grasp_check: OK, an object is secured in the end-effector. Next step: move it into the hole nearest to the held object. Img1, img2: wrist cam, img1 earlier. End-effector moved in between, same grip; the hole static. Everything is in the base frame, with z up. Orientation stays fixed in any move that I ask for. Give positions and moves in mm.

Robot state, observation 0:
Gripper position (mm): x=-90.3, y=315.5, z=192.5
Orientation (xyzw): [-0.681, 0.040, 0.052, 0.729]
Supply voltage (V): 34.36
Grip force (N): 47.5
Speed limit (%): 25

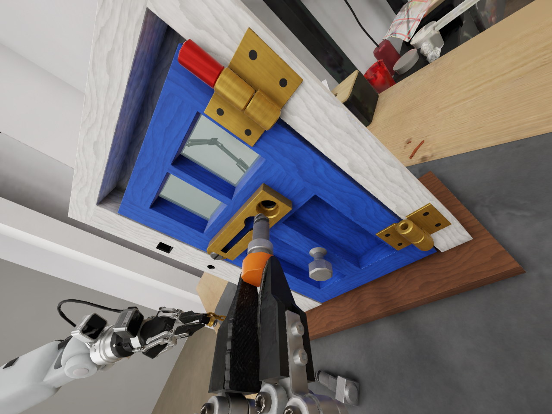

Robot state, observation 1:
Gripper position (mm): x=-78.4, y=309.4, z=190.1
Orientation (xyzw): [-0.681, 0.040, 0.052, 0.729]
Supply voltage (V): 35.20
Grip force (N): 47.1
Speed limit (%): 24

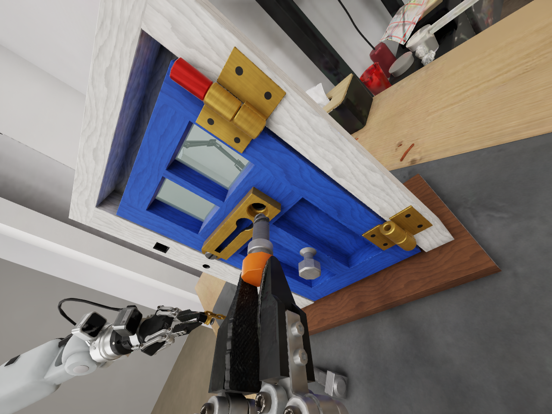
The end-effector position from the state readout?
x=-78.4, y=309.4, z=190.1

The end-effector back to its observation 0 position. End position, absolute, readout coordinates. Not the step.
x=-90.3, y=315.5, z=192.5
